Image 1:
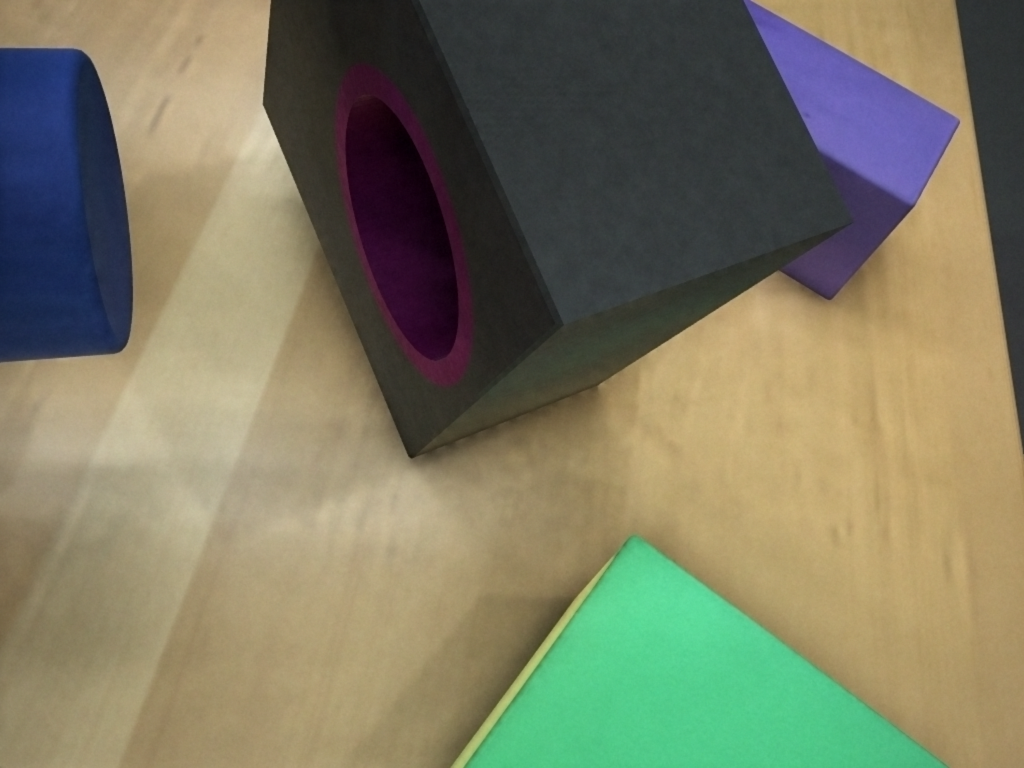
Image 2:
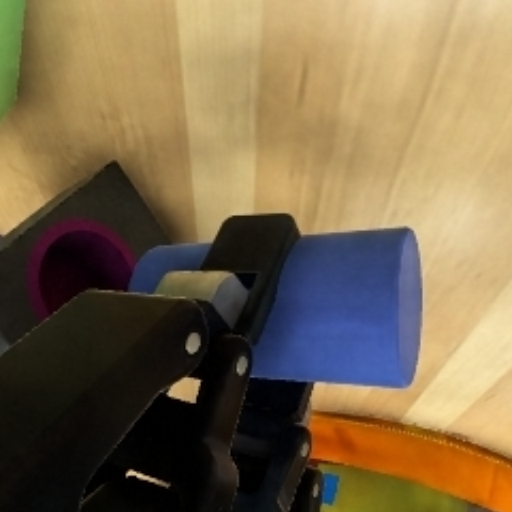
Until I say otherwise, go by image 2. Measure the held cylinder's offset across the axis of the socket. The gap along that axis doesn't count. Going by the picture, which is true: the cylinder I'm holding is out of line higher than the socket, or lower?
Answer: lower

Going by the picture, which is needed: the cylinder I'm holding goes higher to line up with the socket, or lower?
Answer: higher

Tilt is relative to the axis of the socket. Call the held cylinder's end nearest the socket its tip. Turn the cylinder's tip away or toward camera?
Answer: away

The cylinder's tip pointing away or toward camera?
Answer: toward

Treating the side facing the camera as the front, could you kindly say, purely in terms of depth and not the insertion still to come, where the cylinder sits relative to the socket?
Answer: In front of it

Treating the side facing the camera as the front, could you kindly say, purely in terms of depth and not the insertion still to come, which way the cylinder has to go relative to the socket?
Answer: Toward the back

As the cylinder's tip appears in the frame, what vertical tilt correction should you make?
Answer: Tip tilted down

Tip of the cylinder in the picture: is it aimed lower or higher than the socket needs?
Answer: higher

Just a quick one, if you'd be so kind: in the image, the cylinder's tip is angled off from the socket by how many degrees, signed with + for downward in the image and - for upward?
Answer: -12°
